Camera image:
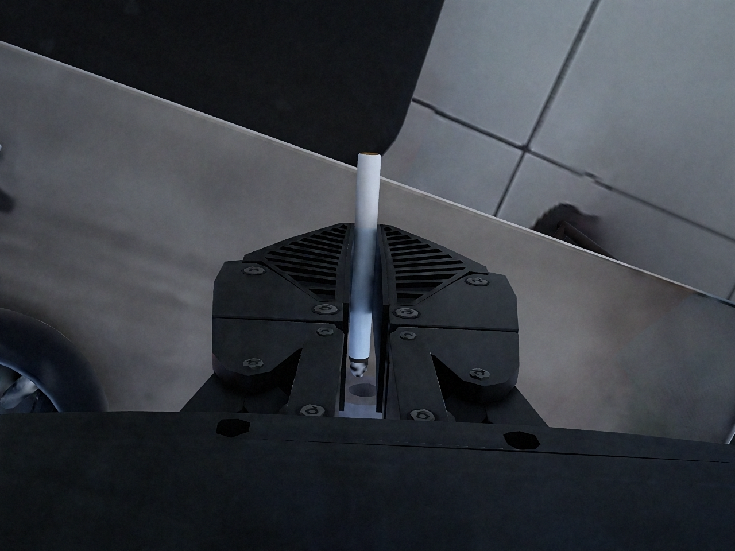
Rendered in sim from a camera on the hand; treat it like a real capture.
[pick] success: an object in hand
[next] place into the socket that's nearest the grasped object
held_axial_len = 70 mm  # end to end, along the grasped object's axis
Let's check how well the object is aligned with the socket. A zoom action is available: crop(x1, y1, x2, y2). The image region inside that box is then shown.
crop(280, 300, 440, 460)
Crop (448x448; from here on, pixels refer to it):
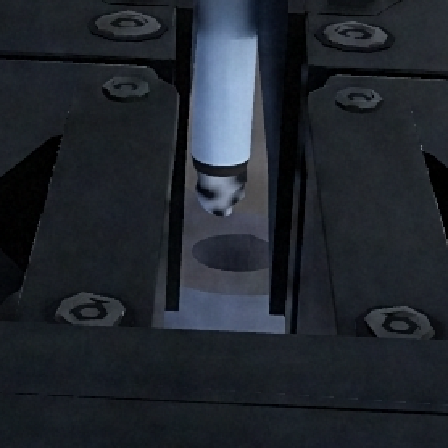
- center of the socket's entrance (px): (236, 251)
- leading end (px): (217, 212)
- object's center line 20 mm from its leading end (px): (226, 48)
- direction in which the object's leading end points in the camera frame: [-0.05, 0.95, 0.31]
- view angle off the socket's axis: 66°
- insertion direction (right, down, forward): [-0.05, 0.97, 0.24]
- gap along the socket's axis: 6.7 mm
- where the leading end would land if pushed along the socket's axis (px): (214, 266)

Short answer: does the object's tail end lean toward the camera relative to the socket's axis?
yes

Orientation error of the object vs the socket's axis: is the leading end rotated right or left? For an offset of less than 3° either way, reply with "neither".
neither

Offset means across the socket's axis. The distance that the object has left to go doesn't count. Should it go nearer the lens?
No

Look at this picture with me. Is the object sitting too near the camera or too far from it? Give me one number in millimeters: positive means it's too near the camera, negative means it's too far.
+4.4 mm
